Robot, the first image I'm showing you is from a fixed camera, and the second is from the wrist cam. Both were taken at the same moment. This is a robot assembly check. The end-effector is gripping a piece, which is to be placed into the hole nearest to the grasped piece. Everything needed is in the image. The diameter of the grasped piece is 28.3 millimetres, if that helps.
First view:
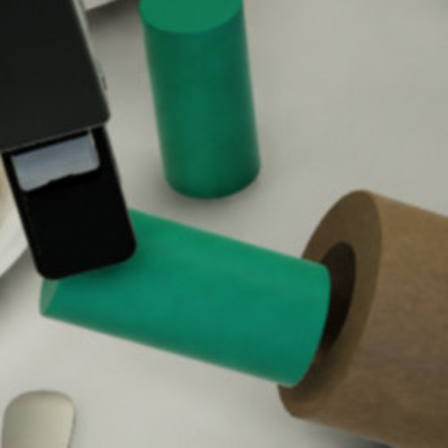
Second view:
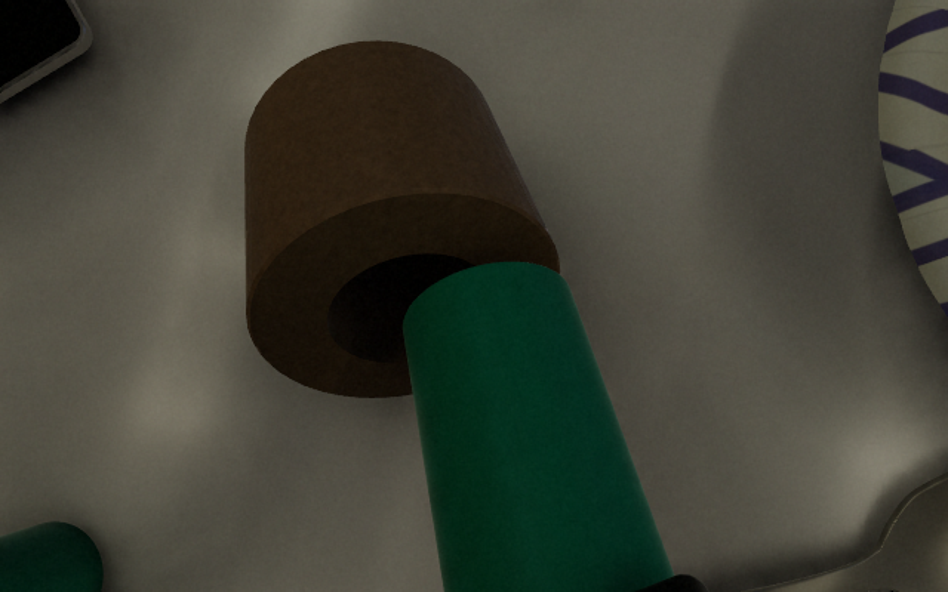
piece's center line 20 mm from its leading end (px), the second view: (516, 426)
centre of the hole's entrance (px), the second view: (412, 313)
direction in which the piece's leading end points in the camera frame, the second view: [-0.20, -0.80, 0.56]

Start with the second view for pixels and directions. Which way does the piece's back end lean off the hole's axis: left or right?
left

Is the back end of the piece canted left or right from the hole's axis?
left
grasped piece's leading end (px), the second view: (487, 314)
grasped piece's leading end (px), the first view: (307, 326)
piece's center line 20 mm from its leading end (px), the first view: (222, 302)
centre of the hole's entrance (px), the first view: (326, 302)

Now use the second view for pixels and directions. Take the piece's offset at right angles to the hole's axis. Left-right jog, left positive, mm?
12.1 mm

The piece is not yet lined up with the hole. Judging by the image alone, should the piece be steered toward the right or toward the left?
Toward the left

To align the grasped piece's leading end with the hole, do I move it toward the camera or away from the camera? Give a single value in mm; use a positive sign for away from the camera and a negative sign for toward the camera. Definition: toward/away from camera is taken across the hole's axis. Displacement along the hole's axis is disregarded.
2.8

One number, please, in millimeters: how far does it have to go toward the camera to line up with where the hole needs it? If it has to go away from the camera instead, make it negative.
-2.8 mm
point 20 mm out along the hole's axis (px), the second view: (436, 412)
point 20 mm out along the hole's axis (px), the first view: (246, 277)
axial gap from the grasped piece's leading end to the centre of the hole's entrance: 6.8 mm
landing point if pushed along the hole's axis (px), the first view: (334, 334)
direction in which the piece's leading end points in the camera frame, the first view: [0.95, 0.28, 0.12]

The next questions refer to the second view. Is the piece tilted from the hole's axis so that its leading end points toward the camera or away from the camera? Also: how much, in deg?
toward, 4°

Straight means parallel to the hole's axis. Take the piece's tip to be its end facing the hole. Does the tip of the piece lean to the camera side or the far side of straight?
It leans to the camera side, by 4°.
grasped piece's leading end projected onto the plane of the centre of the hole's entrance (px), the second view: (477, 284)

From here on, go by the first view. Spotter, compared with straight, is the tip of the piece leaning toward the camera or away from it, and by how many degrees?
Toward the camera, 5°
